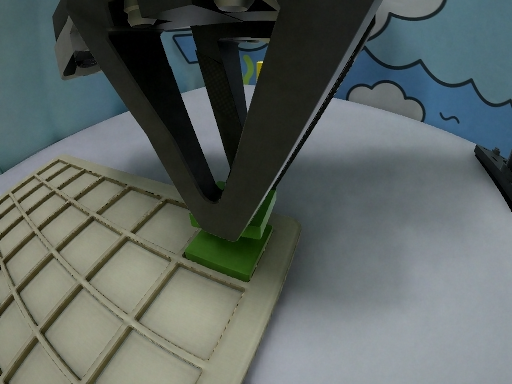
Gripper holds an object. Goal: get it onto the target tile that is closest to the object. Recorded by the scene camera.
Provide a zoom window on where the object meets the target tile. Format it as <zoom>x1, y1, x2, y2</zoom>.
<zoom>150, 160, 340, 350</zoom>
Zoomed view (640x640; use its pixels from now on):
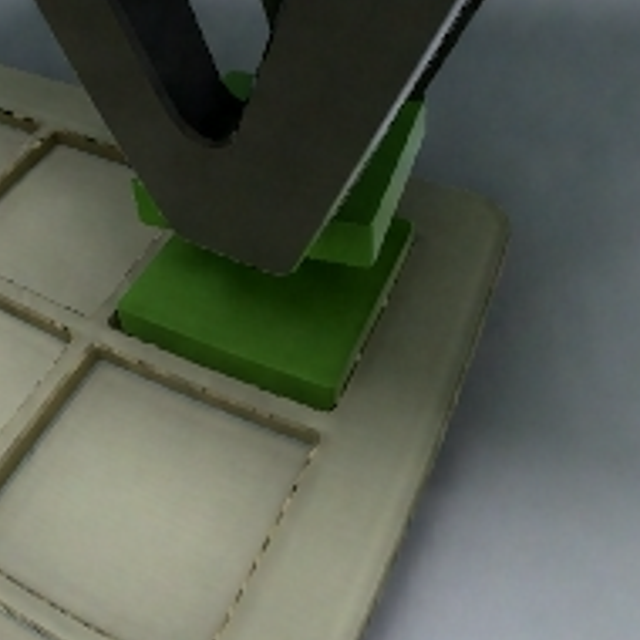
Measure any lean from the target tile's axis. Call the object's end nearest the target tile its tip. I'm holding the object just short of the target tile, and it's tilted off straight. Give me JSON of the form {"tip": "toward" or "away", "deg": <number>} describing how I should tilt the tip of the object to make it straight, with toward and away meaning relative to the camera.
{"tip": "away", "deg": 5}
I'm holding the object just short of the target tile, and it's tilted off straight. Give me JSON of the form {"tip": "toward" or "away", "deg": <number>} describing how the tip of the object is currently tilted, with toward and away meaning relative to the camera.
{"tip": "toward", "deg": 5}
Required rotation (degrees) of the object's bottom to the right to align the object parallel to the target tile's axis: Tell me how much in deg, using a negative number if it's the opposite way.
-2
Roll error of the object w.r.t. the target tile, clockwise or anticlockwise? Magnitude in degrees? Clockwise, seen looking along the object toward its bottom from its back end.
anticlockwise, 5°
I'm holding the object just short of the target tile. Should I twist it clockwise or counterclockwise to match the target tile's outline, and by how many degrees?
Clockwise, 5 degrees.
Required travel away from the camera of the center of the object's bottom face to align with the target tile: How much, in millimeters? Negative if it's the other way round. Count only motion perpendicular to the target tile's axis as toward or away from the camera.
-6.8
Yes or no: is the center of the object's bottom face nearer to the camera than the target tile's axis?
no
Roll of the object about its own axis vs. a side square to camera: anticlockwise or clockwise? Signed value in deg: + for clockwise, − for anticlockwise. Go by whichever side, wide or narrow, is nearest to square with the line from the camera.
22
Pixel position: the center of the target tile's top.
(271, 263)
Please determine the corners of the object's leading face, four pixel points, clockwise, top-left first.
(233, 106), (425, 132), (372, 270), (137, 224)
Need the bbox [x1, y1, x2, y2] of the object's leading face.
[137, 106, 425, 270]
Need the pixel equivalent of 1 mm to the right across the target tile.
9.2
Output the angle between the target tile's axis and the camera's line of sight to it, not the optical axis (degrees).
43°
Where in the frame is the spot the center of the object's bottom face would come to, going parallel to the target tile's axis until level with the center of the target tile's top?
(293, 219)
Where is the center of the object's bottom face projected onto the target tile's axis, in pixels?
(267, 219)
